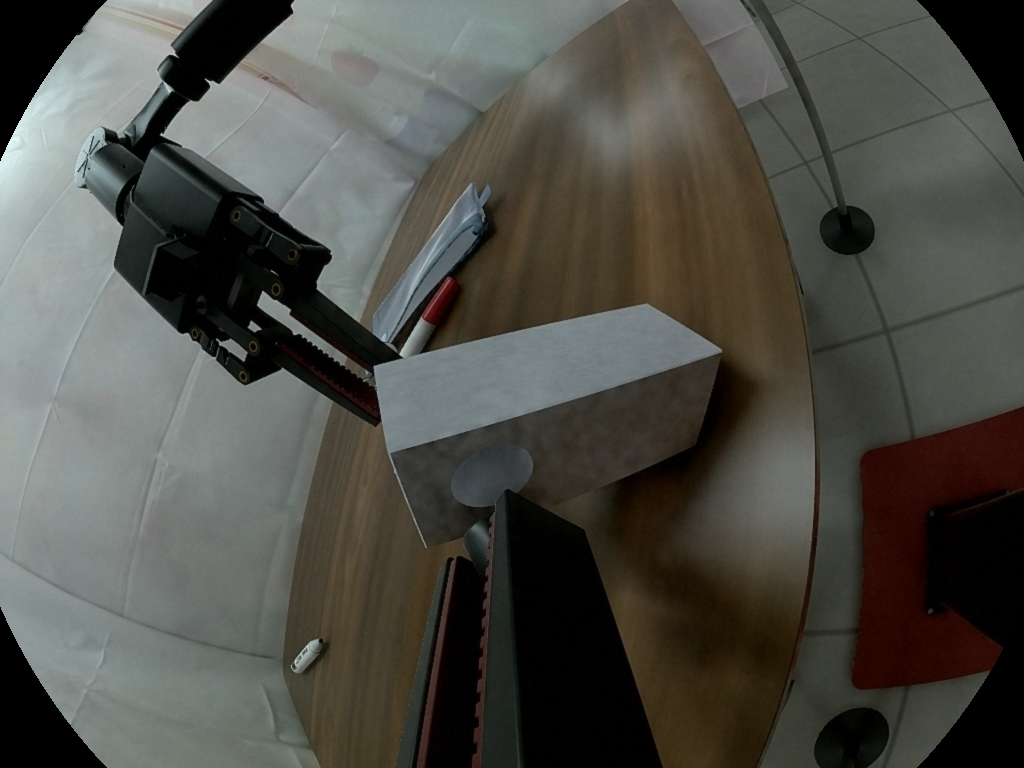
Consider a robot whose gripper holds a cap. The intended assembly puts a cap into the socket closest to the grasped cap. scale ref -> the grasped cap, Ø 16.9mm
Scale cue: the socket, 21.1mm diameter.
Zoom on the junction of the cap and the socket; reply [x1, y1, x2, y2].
[430, 430, 620, 620]
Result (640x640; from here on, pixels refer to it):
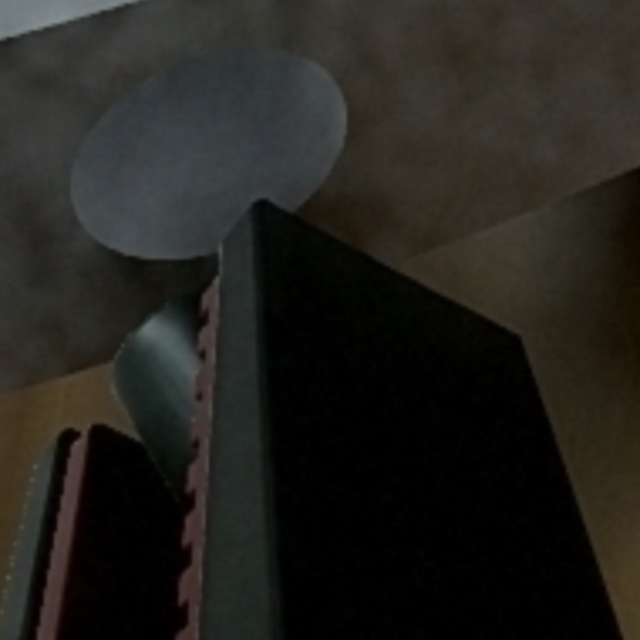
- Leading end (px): [210, 335]
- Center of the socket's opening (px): [212, 160]
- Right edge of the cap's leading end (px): [307, 280]
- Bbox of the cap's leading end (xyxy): [108, 262, 308, 401]
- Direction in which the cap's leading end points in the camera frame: [-0.48, -0.56, 0.67]
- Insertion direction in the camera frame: [-0.37, -0.51, 0.78]
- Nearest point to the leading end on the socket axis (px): [243, 223]
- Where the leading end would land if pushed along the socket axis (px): [183, 274]
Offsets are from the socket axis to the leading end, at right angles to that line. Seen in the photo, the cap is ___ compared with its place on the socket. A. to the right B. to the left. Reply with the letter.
B
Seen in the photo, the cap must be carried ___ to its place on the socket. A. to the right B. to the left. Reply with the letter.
A
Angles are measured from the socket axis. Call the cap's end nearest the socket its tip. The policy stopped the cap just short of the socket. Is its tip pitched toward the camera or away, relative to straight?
Its tip is pitched toward the camera.
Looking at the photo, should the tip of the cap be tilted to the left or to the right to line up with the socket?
To the right.
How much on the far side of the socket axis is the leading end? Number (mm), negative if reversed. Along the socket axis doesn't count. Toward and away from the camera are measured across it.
+11.1
